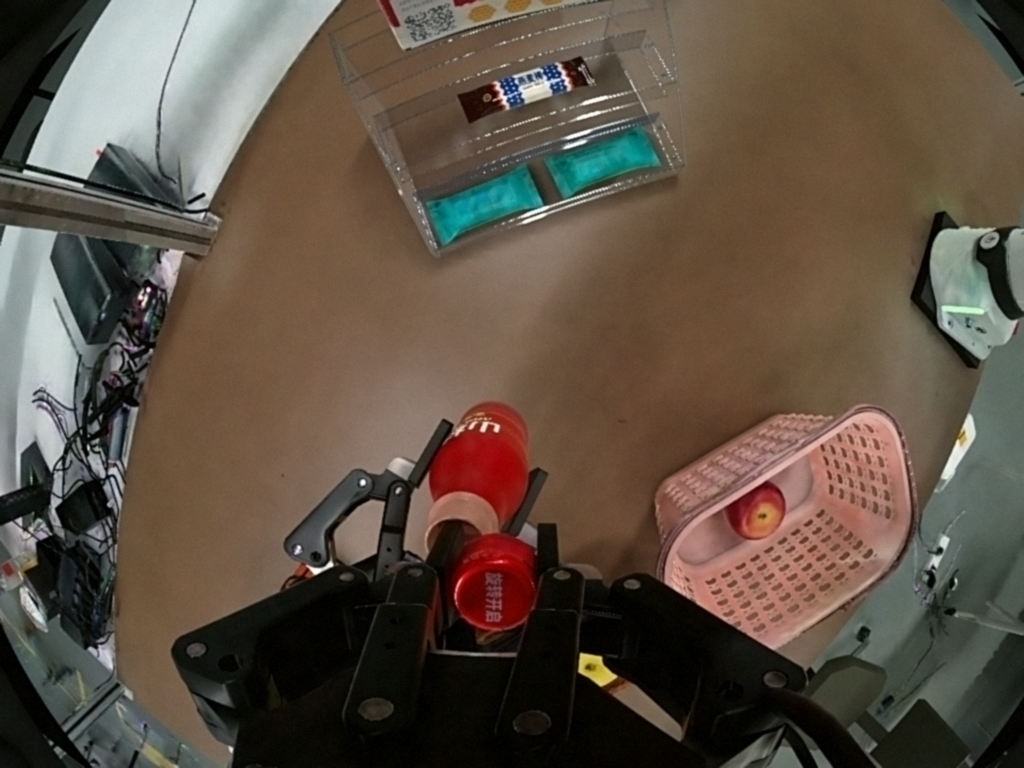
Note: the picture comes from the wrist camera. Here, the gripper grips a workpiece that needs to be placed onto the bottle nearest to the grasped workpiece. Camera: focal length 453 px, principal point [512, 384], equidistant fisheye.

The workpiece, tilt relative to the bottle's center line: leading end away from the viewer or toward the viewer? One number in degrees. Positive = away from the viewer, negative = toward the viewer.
3
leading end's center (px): [497, 569]
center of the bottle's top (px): [455, 545]
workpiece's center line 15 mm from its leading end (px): [494, 591]
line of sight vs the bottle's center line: 29 degrees
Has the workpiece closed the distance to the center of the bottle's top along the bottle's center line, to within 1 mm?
no
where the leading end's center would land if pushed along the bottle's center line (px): [500, 552]
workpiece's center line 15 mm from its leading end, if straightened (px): [493, 593]
